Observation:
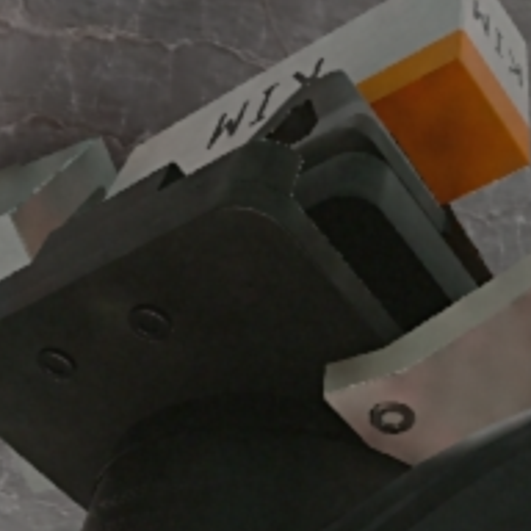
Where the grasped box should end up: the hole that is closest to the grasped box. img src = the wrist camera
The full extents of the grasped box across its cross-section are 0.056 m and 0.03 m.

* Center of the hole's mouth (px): (100, 261)
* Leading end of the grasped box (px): (135, 237)
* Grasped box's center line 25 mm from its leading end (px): (197, 206)
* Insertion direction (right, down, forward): [-0.91, 0.34, 0.23]
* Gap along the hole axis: 11.6 mm
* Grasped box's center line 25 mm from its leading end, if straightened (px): (212, 209)
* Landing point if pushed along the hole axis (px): (100, 250)
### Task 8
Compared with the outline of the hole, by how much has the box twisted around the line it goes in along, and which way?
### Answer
Anticlockwise, 15°.
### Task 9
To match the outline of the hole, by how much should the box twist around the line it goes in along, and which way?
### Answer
Clockwise, 15°.
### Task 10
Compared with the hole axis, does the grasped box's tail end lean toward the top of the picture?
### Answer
Yes
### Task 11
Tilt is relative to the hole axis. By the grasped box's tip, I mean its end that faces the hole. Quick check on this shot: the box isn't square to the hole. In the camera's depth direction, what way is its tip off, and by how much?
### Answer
Away from the camera, 21°
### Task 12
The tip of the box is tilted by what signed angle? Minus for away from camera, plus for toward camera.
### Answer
-21°
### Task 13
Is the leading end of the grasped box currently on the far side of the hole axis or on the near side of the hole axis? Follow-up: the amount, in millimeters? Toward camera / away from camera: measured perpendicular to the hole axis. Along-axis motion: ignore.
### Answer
Unclear from this view: probably between 3.0 mm to the near side and 7.0 mm to the far side. I'd look again from closer, or from another side.
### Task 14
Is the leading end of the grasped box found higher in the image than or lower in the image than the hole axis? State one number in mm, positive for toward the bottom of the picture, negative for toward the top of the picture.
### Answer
-3.2
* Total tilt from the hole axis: 22°
